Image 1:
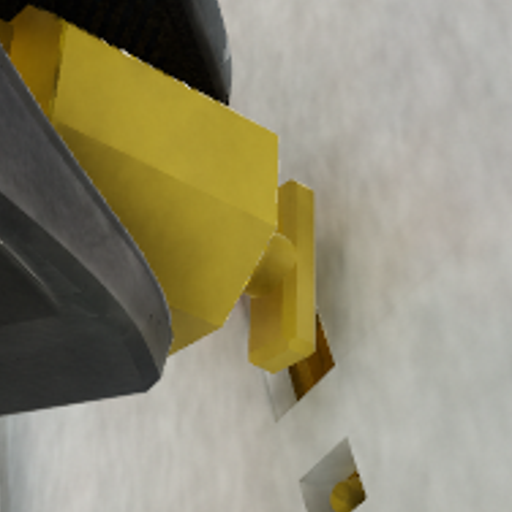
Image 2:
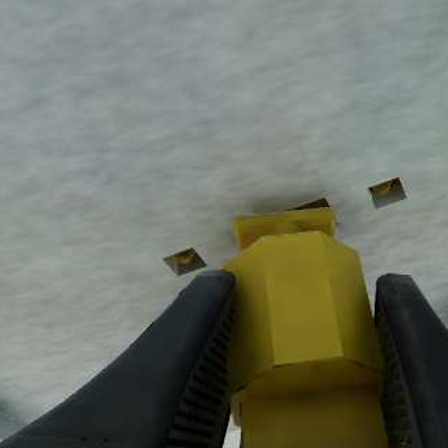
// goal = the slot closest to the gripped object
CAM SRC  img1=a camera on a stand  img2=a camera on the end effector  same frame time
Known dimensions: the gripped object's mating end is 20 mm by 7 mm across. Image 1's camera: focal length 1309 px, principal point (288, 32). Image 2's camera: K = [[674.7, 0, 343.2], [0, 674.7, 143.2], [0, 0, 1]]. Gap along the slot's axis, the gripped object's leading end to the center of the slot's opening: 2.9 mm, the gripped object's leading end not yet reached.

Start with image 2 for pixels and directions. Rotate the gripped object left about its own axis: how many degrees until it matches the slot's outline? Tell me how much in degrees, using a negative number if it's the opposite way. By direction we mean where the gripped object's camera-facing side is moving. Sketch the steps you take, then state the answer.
Across its leading end, its midline runs from (233, 224) to (332, 214)
Matched to the slot, that would run from (237, 235) to (329, 203)
So it's rolled about 20° right
So: 20

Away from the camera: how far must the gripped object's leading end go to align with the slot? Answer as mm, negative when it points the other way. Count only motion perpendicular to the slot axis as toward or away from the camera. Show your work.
Image 2: leading end at (283, 219), slot at (284, 228)
Image 1: leading end at (298, 280), slot at (279, 314)
Let g be the gap along the axis, d the offset away from image 2's camera, and s the offset to the right in image 2
s ≈ 0.1 mm
In image 2 it looks -1.8 mm out along the axis: 0.77 g + 0.64 d = -1.8
In image 1 it looks -4.0 mm across the axis (down is positive): 0.65 d + 0.76 s = -4.0
Solving: g = 2.9 mm, d = -6.3 mm
So: 6.3

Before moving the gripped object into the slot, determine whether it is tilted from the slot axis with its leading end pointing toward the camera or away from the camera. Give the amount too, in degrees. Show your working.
Leading end at (283, 219)
30 mm back along its center line: (301, 353)
If it were straight, that would be at (301, 351)
The difference has a component of 1.4 px away from the camera
At about 3.03 px/mm, that's 1.4 / 3.03 = 0.5 mm
Its back end leans asin(0.5 / 30) = 1° that way, so its leading end points toward the camera
So: Toward, 1°

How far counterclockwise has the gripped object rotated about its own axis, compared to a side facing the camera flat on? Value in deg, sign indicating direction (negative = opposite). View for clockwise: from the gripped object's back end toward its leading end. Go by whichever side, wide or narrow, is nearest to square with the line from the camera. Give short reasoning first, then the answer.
Across its leading end, its midline runs from (233, 224) to (332, 214)
Square to the camera, that would run from (234, 227) to (332, 212)
So it's rolled about 4° clockwise
So: -4
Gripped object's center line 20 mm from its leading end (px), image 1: (145, 209)
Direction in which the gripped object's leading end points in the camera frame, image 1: [0.75, 0.44, 0.50]
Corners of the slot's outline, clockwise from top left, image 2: (228, 232), (325, 199), (338, 224), (245, 255)
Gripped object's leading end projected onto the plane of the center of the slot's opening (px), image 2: (282, 209)
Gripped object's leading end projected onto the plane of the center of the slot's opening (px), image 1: (318, 290)
